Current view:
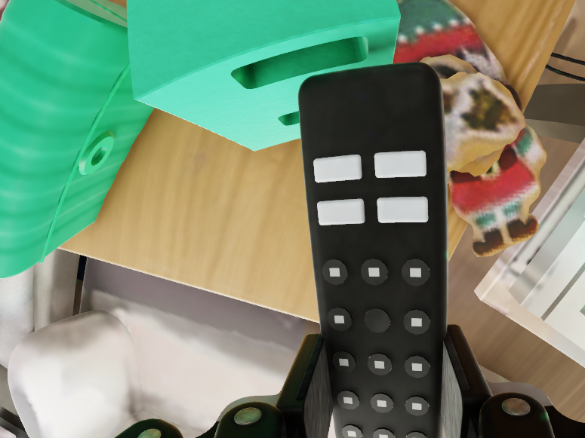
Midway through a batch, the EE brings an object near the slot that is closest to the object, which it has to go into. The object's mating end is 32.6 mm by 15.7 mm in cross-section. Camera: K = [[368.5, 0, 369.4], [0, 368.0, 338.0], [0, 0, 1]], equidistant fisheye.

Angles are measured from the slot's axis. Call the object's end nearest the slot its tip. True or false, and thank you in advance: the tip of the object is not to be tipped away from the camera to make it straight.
False

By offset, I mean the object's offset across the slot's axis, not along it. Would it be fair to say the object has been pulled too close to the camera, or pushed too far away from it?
pulled

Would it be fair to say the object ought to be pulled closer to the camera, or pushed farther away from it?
pushed

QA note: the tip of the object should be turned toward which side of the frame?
Left

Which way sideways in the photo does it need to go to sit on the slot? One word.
left
